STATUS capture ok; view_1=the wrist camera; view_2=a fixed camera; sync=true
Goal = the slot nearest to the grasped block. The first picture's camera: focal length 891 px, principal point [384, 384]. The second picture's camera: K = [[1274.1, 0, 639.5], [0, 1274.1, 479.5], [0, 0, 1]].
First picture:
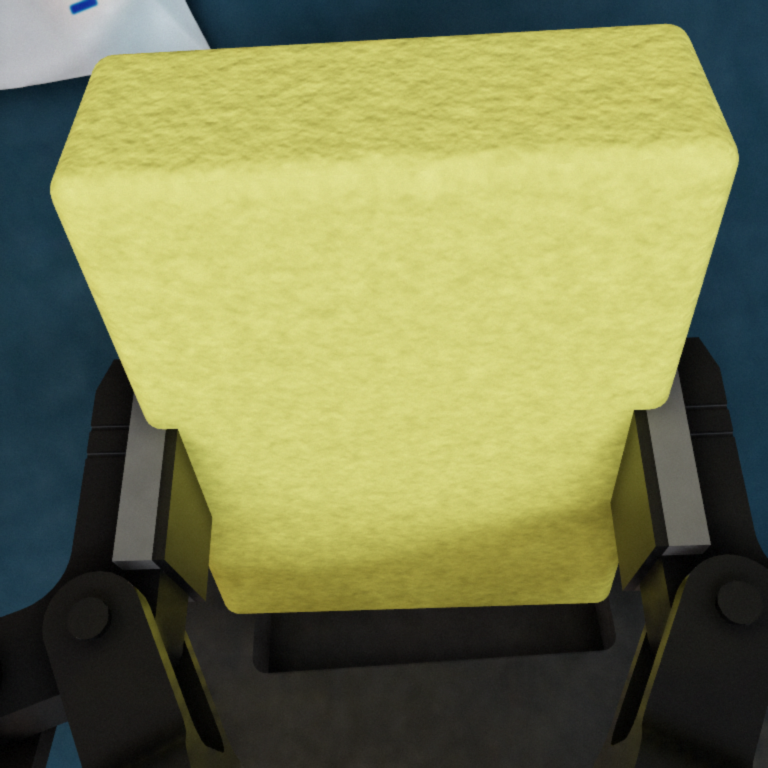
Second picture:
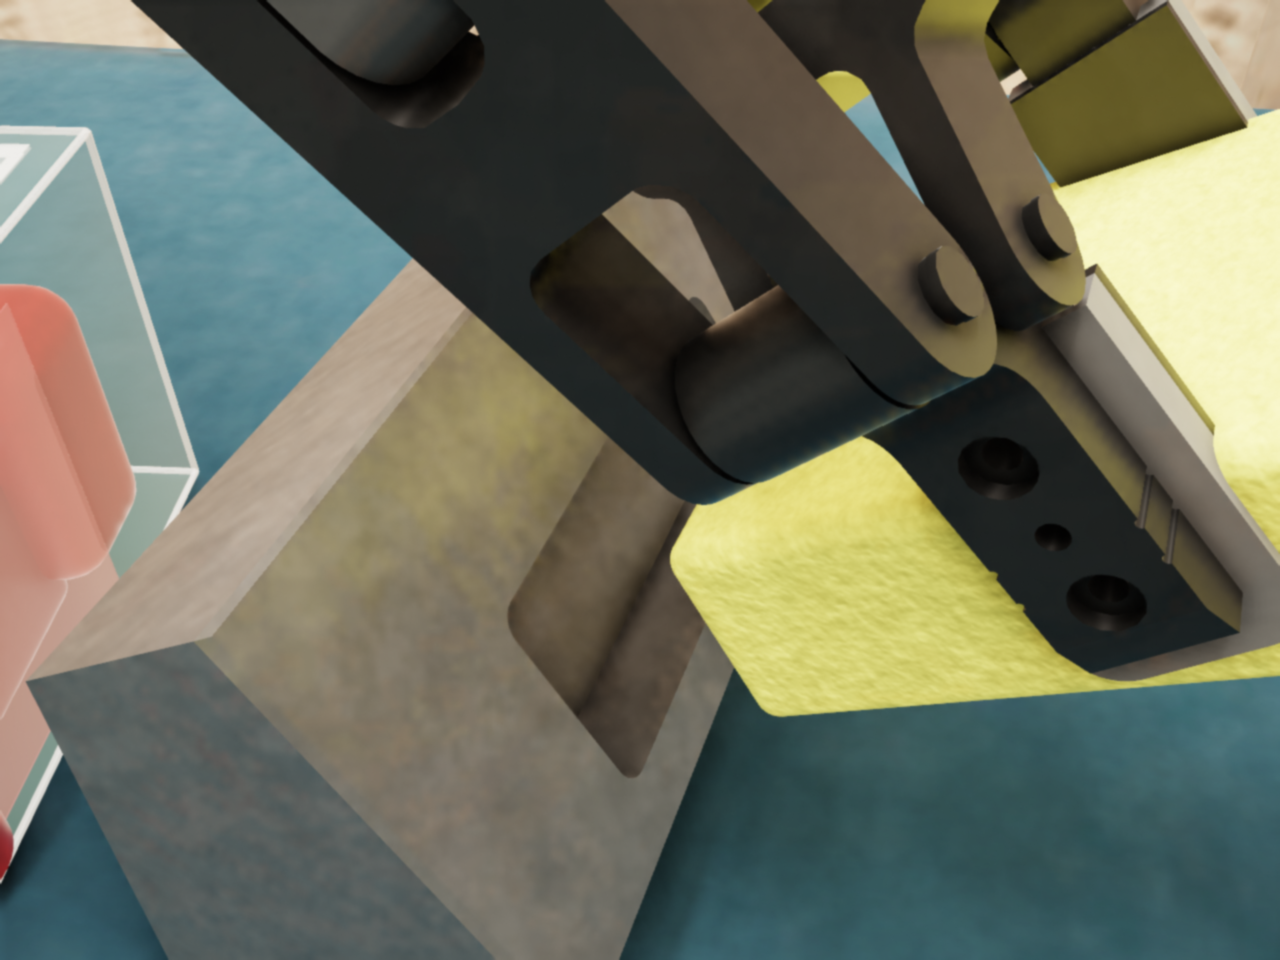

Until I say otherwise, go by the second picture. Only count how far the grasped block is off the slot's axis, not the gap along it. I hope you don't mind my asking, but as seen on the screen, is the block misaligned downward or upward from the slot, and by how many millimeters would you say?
Upward, 2.3 mm
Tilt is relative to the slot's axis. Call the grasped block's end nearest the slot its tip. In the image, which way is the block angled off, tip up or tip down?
Tip up
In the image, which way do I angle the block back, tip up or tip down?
Tip down
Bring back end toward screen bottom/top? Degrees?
Toward screen top, 1.8°
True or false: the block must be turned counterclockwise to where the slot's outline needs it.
True
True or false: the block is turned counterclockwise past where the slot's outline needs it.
False
